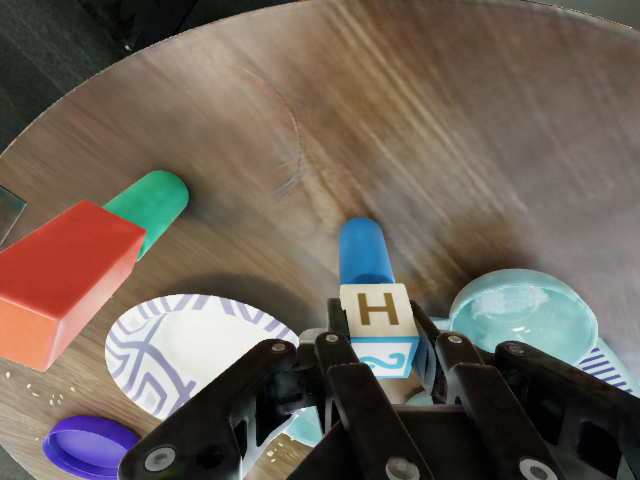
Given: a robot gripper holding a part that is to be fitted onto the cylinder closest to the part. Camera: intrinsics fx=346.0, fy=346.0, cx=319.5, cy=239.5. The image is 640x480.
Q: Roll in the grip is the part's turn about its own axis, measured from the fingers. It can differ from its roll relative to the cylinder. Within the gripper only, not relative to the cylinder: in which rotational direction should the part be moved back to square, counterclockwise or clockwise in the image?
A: Clockwise
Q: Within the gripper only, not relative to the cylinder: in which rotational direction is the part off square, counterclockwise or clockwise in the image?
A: Counterclockwise
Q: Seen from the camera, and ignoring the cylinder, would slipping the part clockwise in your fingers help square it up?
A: Yes
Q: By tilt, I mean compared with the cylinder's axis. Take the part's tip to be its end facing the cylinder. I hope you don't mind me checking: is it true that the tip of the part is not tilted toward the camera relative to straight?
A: No
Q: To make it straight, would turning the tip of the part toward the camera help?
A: No
